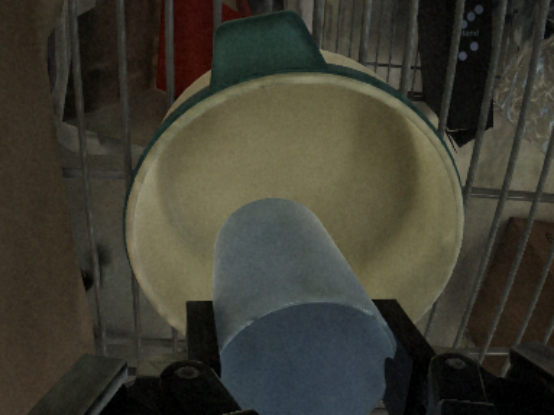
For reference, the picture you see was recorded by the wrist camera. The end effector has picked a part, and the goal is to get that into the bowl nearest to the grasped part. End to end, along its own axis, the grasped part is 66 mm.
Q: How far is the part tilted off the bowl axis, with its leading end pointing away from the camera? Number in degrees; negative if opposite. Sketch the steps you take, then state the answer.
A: Leading end at [269, 246]
50 mm back along its center line: [294, 338]
If it were straight, that would be at [277, 346]
The difference has a component of 5.0 px toward the camera
At about 2.69 px/mm, that's 5.0 / 2.69 = 1.9 mm
Its back end leans asin(1.9 / 50) = 2° that way, so its leading end points away from the camera
Final answer: 2
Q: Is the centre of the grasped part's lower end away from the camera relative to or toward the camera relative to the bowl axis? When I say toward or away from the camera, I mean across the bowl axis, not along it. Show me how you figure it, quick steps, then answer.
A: Leading end at [269, 246], bowl at [298, 245]
Gap along the axis ≈ 8.8 mm
Pushed straight in, it lands at [268, 233]
Its miss has a component of 15.9 px toward the camera
Scale that way ≈ 2.37 px/mm
Offset = 15.9 / 2.37 = 6.7 mm
Final answer: Toward
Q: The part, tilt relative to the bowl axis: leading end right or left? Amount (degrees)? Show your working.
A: Leading end at [269, 246]
50 mm back along its center line: [294, 338]
If it were straight, that would be at [277, 346]
The difference has a component of 18.1 px right
At about 3.64 px/mm, that's 18.1 / 3.64 = 5.0 mm
Its back end leans asin(5.0 / 50) = 6° that way, so its leading end points left
Final answer: Left, 6 deg
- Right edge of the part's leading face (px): [324, 237]
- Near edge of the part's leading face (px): [262, 196]
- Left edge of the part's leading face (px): [214, 256]
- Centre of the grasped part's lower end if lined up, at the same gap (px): [301, 259]
